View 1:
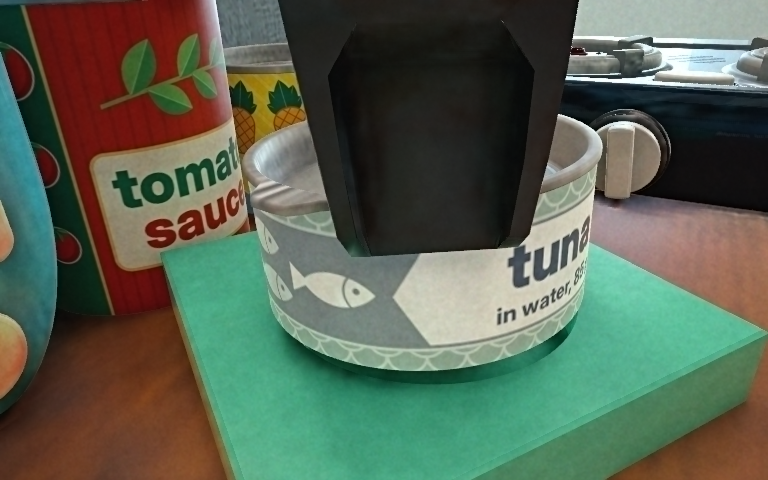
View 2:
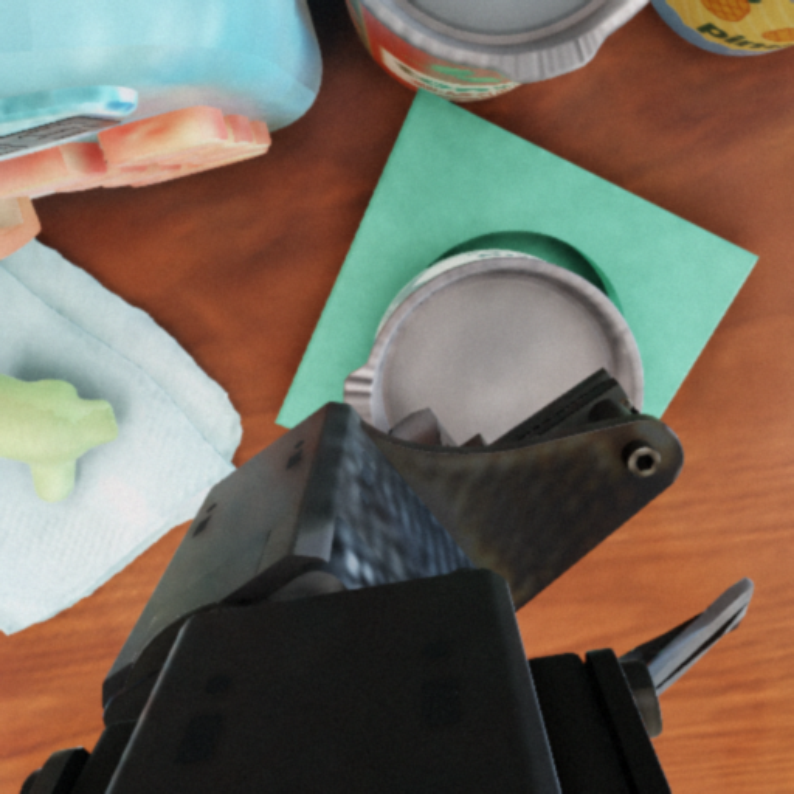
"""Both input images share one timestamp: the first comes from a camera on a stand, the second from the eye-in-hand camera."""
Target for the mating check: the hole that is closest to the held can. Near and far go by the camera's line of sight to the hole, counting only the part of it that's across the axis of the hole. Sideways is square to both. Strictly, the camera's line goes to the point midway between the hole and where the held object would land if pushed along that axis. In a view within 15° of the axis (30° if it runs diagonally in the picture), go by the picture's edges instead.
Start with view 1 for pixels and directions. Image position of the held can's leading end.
(422, 274)
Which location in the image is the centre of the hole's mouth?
(426, 286)
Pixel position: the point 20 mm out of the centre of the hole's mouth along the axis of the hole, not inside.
(427, 207)
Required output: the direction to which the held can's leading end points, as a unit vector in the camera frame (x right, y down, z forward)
[0.07, 0.90, 0.43]
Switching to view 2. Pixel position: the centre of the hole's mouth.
(508, 350)
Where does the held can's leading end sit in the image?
(488, 369)
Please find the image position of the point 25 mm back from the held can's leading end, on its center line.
(500, 394)
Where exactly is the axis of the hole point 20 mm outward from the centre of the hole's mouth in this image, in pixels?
(520, 370)
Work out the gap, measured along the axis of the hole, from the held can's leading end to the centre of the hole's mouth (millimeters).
7.5 mm
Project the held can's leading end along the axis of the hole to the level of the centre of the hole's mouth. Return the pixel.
(485, 361)
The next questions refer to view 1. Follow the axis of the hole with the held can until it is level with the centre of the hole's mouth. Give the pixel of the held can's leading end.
(422, 303)
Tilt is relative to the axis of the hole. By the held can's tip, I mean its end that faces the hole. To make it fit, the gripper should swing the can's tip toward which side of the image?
Left
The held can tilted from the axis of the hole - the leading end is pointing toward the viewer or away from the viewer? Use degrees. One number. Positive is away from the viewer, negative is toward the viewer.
-1
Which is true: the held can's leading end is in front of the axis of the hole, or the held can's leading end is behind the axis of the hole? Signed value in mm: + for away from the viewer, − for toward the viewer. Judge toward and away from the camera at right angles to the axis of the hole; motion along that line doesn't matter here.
-7.3
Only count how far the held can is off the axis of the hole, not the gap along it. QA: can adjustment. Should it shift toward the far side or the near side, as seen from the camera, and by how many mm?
Far side, 7.3 mm
